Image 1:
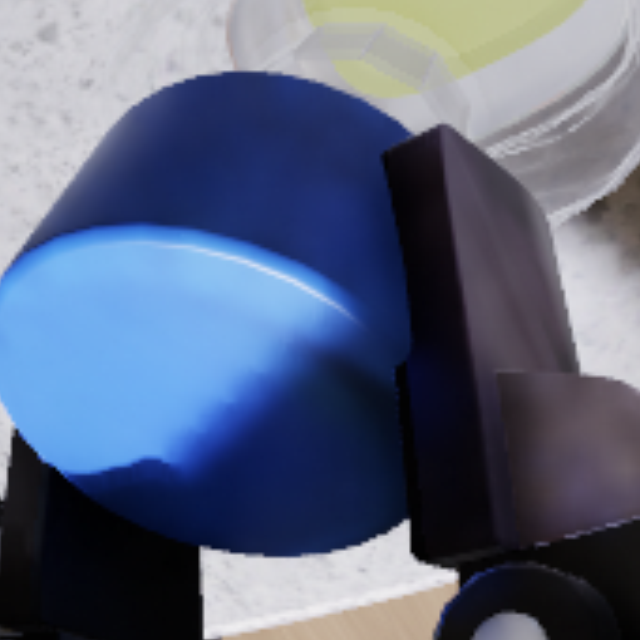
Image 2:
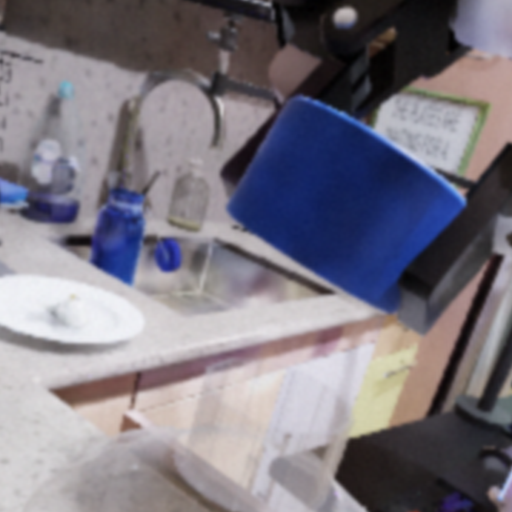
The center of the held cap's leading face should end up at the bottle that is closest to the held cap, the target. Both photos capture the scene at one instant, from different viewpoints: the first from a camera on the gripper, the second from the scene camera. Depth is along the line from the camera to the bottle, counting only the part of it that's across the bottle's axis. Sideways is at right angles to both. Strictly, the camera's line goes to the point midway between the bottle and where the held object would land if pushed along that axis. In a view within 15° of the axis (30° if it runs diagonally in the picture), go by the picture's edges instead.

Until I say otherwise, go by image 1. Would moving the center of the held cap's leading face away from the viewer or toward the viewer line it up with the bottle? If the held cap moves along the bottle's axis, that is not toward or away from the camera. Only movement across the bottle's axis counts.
away

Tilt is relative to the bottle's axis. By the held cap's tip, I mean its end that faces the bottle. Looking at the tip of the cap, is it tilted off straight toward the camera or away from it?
Toward

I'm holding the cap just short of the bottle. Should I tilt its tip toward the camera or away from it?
Away from the camera.

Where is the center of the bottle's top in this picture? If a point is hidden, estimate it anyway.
[333, 179]

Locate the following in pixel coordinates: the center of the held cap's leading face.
[277, 241]

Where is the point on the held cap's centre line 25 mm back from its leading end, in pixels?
[207, 413]

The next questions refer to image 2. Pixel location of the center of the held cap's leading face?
[309, 263]

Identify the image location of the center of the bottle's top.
[279, 393]

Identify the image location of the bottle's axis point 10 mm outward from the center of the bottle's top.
[291, 354]

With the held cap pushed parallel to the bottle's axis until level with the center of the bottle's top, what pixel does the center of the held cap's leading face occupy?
[268, 394]

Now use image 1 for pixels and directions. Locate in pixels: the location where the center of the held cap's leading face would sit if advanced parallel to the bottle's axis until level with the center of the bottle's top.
[329, 156]
